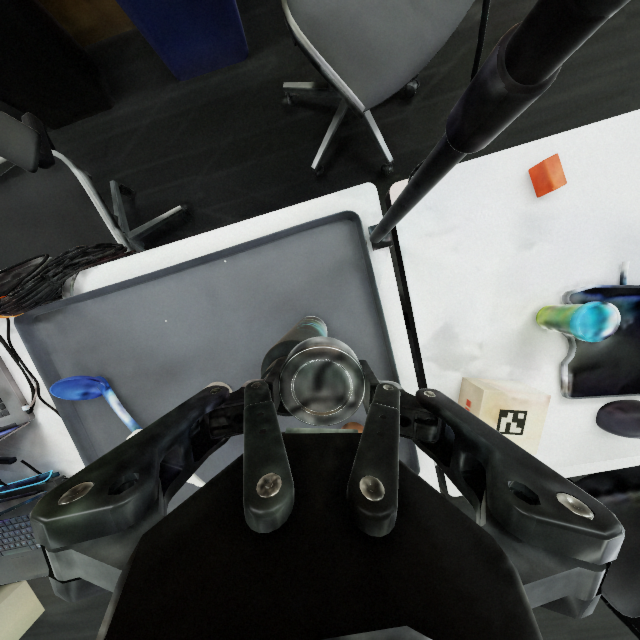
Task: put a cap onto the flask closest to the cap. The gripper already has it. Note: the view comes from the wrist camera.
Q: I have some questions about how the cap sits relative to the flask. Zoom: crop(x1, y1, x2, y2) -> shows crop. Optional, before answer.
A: crop(230, 260, 430, 460)
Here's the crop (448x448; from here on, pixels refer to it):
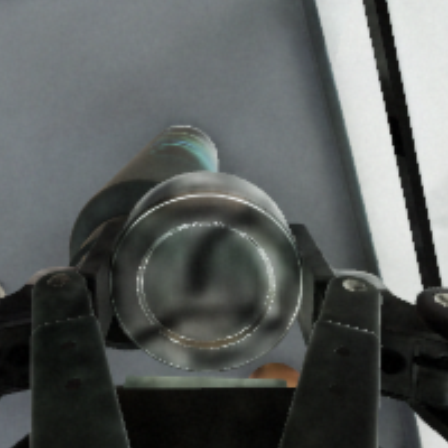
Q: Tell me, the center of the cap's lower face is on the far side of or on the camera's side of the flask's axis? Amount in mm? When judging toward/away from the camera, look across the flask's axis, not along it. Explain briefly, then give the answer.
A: Leading end at (206, 252), flask at (124, 293)
Gap along the axis ≈ 17.0 mm
Pushed straight on, it lands at (207, 233)
Its miss has a component of 80.0 px towards the camera
Scale that way ≈ 2.48 px/mm
Offset = 80.0 / 2.48 = 32.3 mm
Answer: 32.3 mm to the camera's side
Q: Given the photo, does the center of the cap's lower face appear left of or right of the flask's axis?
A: right
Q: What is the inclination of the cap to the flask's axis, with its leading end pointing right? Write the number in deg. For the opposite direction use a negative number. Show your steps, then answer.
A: Leading end at (206, 252)
20 mm back along its center line: (205, 284)
If it were straight, that would be at (203, 281)
The difference has a component of 2.3 px right
At about 3.48 px/mm, that's 2.3 / 3.48 = 0.7 mm
Its back end leans asin(0.7 / 20) = 2° that way, so its leading end points left
Answer: -2
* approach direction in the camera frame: [0.04, -0.14, 0.99]
